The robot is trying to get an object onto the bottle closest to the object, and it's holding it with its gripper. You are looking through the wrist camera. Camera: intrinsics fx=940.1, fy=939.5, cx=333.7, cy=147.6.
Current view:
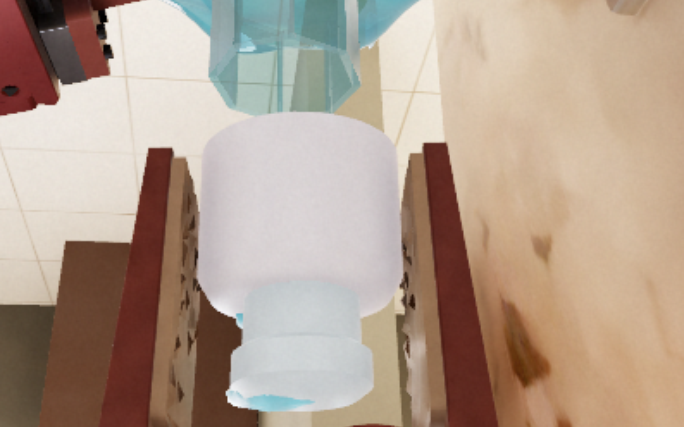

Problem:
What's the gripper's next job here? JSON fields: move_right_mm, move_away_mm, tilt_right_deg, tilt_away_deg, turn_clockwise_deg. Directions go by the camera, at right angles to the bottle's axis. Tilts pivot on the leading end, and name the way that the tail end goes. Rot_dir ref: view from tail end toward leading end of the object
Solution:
{"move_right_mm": -2.4, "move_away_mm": 0.2, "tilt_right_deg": 0, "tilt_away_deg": -4, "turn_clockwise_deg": 0}

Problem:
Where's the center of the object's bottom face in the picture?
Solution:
[300, 160]

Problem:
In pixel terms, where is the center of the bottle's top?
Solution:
[285, 81]

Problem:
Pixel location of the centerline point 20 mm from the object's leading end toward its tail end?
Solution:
[300, 279]

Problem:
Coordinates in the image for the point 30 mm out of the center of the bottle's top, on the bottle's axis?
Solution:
[284, 241]

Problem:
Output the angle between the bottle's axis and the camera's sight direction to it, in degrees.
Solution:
54

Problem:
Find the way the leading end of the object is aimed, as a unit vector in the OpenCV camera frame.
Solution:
[-0.02, -0.88, 0.47]

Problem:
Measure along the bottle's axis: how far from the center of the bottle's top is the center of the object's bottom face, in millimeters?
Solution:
15.7 mm

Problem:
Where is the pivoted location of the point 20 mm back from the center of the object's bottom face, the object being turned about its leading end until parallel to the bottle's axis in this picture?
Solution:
[300, 275]

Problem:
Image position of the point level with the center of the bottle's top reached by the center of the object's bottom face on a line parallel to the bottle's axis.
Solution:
[299, 80]

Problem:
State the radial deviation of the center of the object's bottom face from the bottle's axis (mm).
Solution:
2.4
